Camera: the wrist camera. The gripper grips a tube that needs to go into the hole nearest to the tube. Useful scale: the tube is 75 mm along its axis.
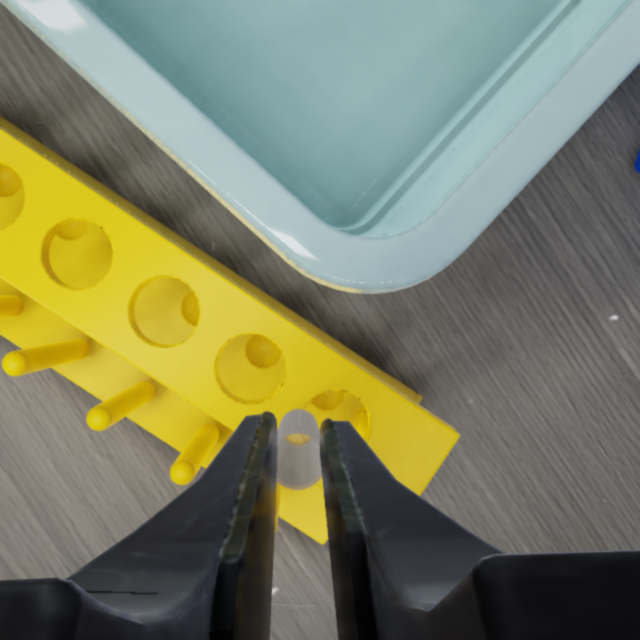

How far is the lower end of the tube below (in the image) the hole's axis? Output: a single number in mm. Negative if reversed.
0
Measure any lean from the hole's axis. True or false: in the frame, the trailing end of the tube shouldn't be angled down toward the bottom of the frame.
False
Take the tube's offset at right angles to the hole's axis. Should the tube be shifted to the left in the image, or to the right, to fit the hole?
It should be shifted to the right.
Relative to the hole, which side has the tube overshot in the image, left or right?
Left
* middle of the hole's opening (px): (335, 425)
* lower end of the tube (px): (298, 426)
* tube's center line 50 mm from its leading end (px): (298, 445)
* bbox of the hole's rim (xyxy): [301, 390, 370, 459]
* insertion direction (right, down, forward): [-0.03, -0.03, 1.00]
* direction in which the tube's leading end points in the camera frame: [-0.03, 0.06, 1.00]
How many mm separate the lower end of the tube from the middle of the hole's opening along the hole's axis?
Hard to tell from nearly end-on: about 0 to 20 mm. A look from the side would settle it.
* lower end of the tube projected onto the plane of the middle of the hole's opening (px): (298, 424)
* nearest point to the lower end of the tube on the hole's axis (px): (336, 427)
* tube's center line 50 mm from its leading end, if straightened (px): (298, 464)
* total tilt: 5°
